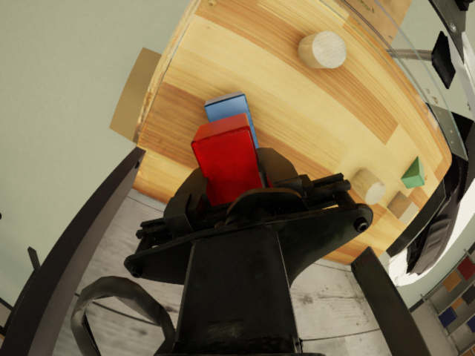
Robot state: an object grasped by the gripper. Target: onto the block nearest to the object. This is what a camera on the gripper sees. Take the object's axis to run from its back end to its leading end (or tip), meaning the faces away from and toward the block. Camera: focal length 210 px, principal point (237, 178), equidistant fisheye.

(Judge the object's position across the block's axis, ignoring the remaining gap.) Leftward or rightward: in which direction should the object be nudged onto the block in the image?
Rightward

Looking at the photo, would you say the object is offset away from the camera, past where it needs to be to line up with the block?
Yes

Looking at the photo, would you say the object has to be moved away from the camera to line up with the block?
No

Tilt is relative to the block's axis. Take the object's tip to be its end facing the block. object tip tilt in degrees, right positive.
3.7

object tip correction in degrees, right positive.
-3.7
